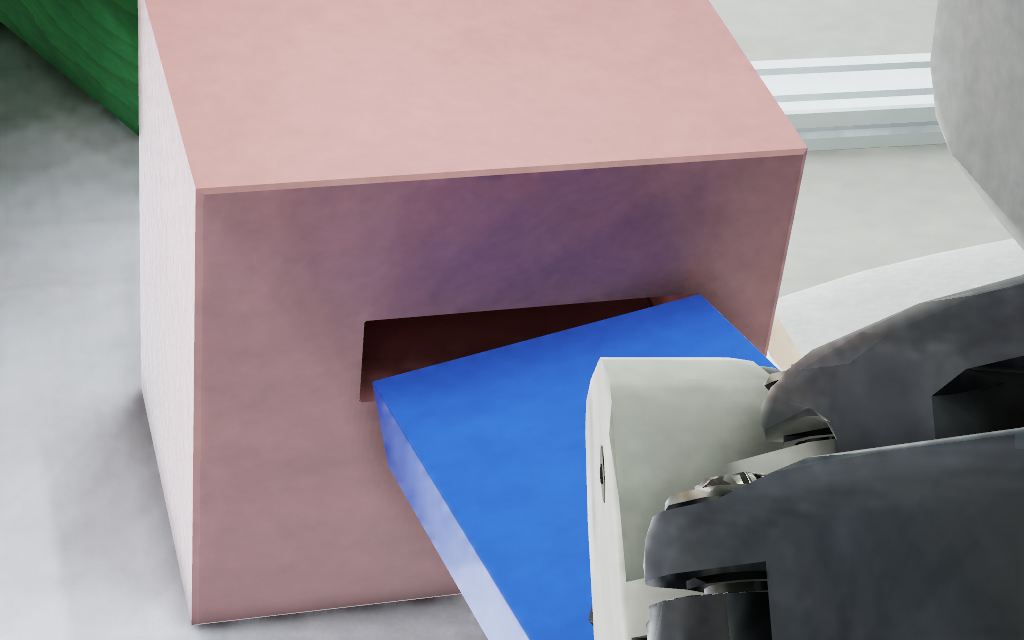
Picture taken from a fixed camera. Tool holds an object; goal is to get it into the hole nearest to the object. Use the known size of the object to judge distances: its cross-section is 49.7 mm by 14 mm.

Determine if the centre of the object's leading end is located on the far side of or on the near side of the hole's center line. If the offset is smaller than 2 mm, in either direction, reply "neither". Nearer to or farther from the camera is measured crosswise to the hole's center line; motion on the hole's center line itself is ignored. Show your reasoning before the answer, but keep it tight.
Leading end at (545,379), hole at (531,347)
Gap along the axis ≈ 7.1 mm
Pushed straight in, it lands at (532,349)
Its miss has a component of 2.8 px to the far side
Scale that way ≈ 5.17 px/mm
Offset = 2.8 / 5.17 = 0.5 mm
Answer: neither
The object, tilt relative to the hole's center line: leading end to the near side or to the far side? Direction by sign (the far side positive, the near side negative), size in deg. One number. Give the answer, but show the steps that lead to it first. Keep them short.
If it were straight, the object would be seen about 42° from end-on
It's seen about 29° from end-on
Its tail end leans 42 - 29 = 13° to the near side, so its leading end points to the far side
Answer: 13
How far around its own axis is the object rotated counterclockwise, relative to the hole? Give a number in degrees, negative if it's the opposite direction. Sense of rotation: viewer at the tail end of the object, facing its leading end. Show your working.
Across its leading end, its midline runs from (380,424) to (706,336)
Matched to the hole, that would run from (377,397) to (707,363)
So it's rolled about 10° counterclockwise
Answer: 10
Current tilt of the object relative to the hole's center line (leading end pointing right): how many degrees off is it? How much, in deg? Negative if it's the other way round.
-7
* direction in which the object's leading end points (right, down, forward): [-0.29, -0.36, 0.89]
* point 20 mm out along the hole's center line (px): (568,433)
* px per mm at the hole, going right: 6.9
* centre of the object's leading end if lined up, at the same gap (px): (544,377)
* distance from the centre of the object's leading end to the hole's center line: 0.5 mm
